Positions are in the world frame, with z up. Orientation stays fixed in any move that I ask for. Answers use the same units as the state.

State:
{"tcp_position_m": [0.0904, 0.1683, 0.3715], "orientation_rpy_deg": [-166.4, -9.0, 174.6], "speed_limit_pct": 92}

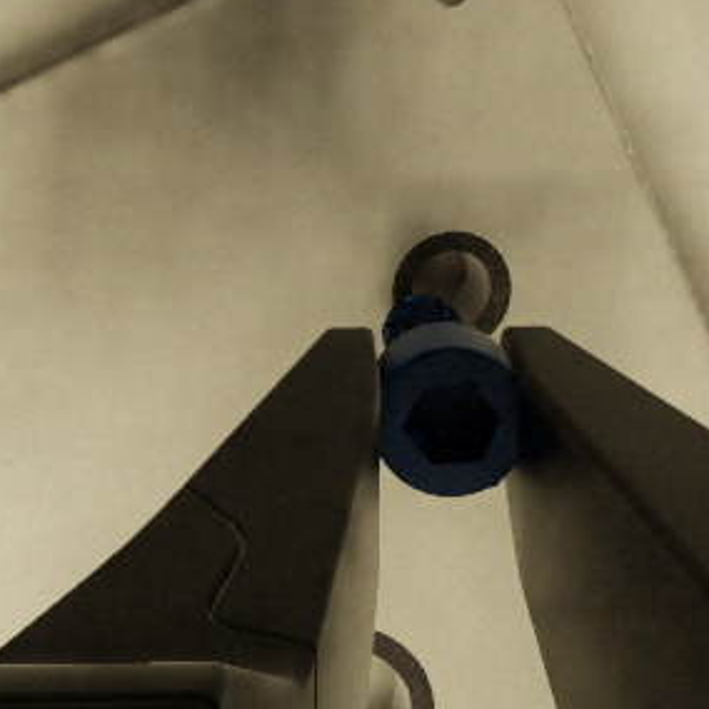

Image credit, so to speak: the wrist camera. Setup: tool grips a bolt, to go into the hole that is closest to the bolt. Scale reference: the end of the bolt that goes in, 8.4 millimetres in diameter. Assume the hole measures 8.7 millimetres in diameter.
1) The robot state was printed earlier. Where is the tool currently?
[0.0904, 0.1683, 0.3715]
